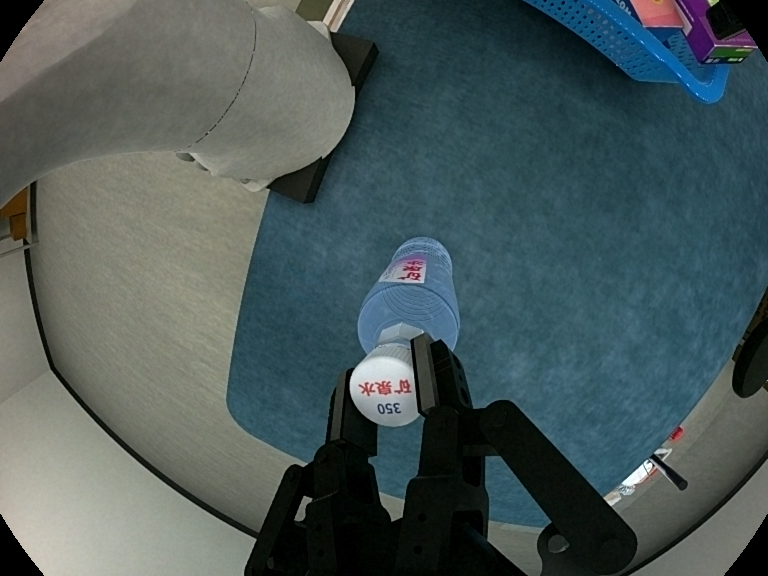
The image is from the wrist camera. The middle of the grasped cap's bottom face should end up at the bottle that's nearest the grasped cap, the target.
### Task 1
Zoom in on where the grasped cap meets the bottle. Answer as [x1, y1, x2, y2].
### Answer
[330, 320, 450, 440]
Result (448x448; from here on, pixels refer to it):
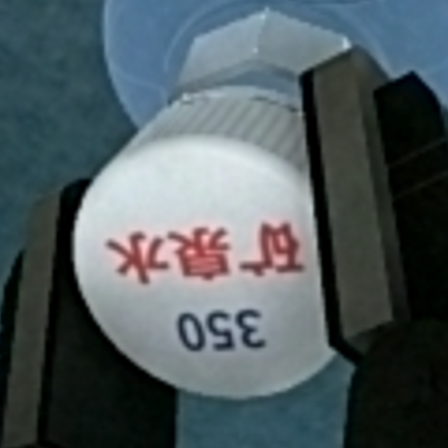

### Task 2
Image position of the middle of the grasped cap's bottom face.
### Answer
[250, 214]

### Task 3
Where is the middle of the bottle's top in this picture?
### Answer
[261, 157]

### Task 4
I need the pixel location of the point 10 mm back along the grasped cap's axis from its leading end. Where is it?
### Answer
[226, 250]

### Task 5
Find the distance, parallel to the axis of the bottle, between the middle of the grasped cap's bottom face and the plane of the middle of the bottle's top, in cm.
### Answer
0.6 cm

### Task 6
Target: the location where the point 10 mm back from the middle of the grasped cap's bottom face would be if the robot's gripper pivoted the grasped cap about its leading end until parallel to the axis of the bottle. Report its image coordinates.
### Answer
[238, 265]

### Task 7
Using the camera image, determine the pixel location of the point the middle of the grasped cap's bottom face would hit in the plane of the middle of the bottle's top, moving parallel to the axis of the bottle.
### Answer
[257, 187]

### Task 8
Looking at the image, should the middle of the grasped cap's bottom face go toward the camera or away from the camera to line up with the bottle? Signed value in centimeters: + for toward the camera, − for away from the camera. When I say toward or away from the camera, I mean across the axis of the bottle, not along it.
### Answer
+0.5

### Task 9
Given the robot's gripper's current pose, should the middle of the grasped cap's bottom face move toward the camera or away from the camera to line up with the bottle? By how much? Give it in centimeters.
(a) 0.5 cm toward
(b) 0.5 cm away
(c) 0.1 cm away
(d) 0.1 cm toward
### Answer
a

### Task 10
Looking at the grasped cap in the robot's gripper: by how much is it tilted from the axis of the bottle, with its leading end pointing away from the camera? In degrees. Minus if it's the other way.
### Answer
+8.6

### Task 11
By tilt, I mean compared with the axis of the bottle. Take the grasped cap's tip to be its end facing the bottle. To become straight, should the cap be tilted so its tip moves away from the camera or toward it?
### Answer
It should be tilted so its tip moves toward the camera.
